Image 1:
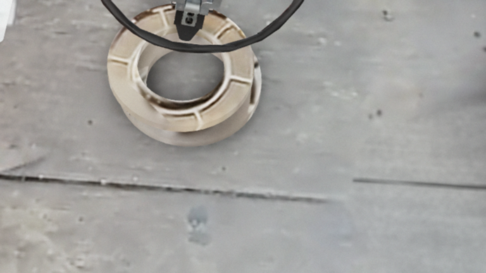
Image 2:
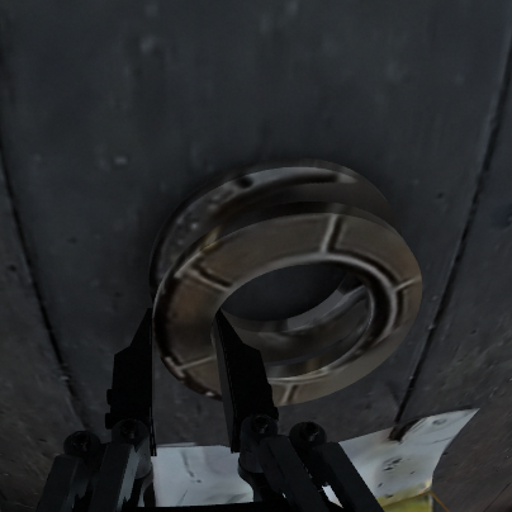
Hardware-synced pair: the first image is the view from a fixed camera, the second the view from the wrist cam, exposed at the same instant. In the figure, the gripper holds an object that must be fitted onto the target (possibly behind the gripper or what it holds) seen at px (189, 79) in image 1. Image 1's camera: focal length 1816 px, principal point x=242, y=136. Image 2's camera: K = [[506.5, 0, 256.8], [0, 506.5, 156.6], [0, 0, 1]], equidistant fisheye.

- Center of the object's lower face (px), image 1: x=180, y=68
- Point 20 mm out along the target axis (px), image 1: x=189, y=63
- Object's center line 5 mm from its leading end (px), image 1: x=181, y=65
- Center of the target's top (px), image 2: x=281, y=280
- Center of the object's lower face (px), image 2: x=289, y=314
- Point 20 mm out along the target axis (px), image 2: x=292, y=316
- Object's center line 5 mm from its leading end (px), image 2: x=292, y=324
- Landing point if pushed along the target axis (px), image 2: x=282, y=290
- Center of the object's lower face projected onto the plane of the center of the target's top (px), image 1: x=181, y=79
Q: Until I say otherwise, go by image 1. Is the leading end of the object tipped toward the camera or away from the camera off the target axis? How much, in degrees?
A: Toward, 0.2°
